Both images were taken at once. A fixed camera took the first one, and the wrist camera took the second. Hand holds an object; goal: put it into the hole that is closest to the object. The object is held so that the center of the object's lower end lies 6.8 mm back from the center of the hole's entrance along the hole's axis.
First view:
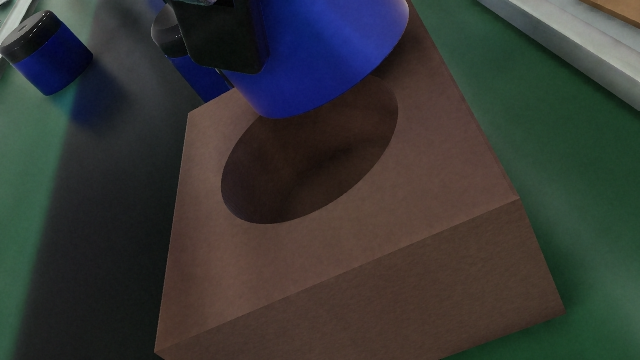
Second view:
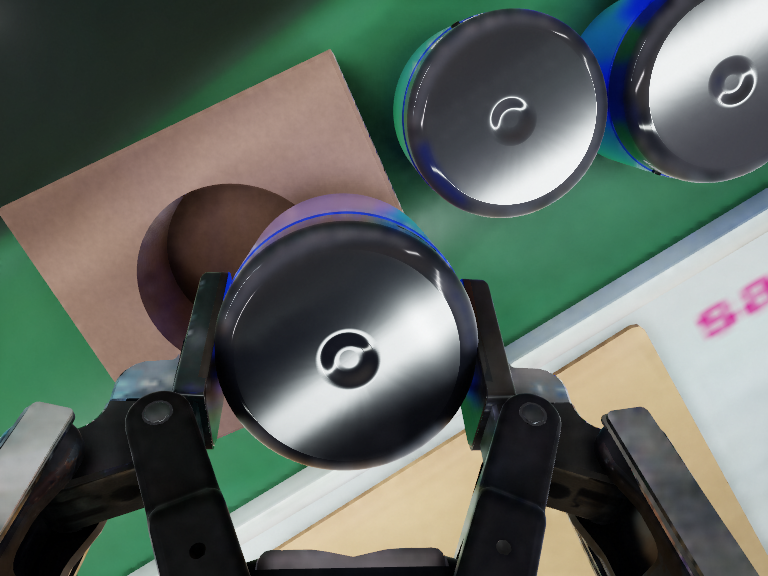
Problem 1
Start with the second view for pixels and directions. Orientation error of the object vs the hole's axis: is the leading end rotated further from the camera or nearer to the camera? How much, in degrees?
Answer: Further, 4°
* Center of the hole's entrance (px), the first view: (304, 141)
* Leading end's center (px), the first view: (326, 54)
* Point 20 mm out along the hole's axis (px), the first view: (268, 93)
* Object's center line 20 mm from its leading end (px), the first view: (292, 3)
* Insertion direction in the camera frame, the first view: [0.47, 0.63, 0.61]
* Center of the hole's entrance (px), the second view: (237, 281)
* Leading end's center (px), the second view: (344, 292)
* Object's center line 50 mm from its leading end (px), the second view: (348, 353)
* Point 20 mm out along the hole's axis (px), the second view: (225, 305)
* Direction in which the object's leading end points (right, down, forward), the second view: [-0.08, -0.26, 0.96]
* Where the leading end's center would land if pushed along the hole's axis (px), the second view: (344, 285)
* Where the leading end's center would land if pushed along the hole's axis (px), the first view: (336, 70)
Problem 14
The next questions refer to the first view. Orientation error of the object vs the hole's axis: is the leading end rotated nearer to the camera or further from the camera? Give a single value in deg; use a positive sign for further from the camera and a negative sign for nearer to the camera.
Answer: -4
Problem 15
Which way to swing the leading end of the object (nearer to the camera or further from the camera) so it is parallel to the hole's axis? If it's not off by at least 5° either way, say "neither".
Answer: neither
